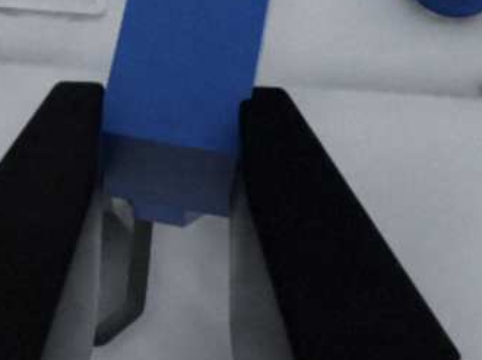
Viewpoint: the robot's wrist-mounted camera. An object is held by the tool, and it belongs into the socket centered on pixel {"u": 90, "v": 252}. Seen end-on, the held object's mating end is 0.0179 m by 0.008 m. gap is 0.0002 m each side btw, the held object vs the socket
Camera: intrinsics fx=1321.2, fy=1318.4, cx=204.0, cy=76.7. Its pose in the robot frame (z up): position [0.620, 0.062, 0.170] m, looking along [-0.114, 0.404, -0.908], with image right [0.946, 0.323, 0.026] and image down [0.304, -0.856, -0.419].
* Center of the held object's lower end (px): (187, 143)
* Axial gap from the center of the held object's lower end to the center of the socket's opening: 28.7 mm
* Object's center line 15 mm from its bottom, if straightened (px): (190, 83)

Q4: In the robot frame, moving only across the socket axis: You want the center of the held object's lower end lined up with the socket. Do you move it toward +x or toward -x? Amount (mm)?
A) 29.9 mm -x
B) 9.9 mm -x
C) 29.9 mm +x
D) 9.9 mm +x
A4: B

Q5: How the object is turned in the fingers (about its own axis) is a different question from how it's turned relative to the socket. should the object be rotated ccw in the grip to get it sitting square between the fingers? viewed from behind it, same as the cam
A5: yes

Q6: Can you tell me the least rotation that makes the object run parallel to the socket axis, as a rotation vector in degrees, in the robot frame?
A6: [-1, 0, 0]

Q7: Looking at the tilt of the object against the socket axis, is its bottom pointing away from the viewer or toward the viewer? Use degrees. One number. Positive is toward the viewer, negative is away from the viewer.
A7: -1

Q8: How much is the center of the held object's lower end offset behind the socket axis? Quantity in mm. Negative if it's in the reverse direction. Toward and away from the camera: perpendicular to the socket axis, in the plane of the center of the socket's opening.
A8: 1.8

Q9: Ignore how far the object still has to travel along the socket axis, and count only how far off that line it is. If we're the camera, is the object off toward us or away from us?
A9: away from us

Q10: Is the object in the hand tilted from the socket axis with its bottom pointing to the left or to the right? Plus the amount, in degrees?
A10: 0°

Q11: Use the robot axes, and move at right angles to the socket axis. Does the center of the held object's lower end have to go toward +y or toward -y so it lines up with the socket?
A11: -y

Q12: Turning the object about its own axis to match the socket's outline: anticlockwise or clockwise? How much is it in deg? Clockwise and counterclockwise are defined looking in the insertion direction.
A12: 8° anticlockwise
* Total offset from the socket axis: 11.7 mm
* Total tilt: 1°
